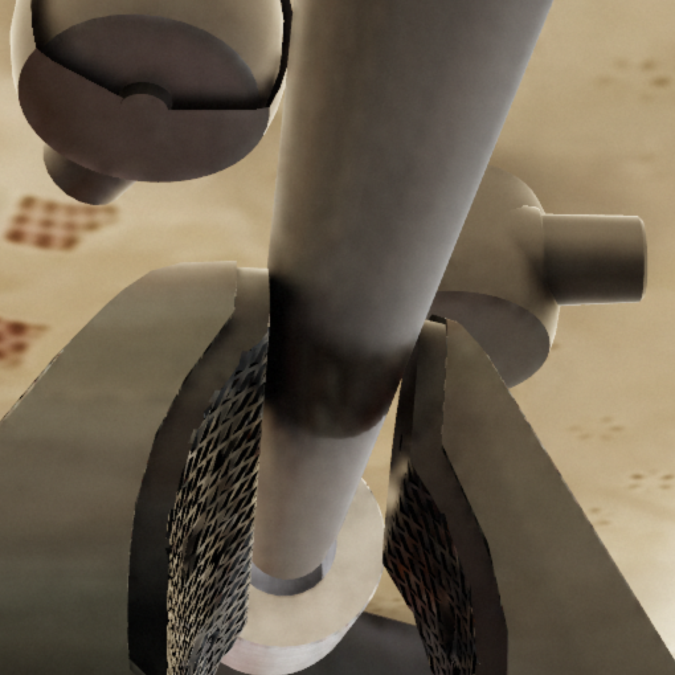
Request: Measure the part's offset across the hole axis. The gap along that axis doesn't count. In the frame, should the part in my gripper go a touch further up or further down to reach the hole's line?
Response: up
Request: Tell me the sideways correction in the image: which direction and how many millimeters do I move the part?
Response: Right, 0.7 mm
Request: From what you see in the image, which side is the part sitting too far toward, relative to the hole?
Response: The left
